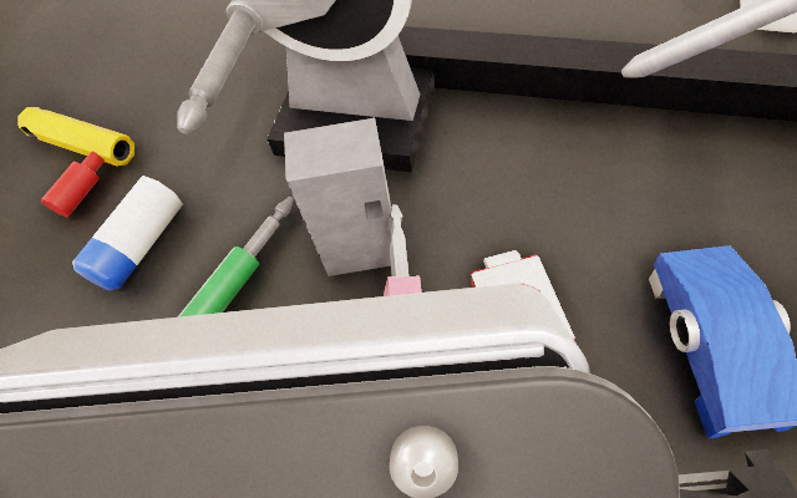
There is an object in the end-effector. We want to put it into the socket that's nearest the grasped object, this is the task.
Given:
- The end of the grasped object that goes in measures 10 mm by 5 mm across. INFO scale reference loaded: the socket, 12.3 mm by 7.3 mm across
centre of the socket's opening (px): (373, 210)
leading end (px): (393, 209)
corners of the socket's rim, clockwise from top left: (362, 203), (380, 200), (383, 217), (366, 219)
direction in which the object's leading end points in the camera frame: [-0.08, -0.86, 0.50]
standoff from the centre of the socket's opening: 0.5 mm
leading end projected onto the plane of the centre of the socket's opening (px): (393, 208)
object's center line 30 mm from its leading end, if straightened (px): (404, 272)
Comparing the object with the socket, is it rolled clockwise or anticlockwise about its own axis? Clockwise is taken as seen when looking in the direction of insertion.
clockwise
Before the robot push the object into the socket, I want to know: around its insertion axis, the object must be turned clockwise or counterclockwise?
Counterclockwise
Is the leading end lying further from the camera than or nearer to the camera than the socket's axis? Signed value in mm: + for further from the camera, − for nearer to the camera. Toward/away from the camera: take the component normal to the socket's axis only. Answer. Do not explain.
0.6
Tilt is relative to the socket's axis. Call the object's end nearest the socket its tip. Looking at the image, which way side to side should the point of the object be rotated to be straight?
Left
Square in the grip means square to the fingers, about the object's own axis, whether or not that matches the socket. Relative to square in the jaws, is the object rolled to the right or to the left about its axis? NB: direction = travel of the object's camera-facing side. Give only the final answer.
right
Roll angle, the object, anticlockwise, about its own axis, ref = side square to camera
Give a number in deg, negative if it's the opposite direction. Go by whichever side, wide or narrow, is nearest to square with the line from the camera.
-9.9
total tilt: 3.4 degrees
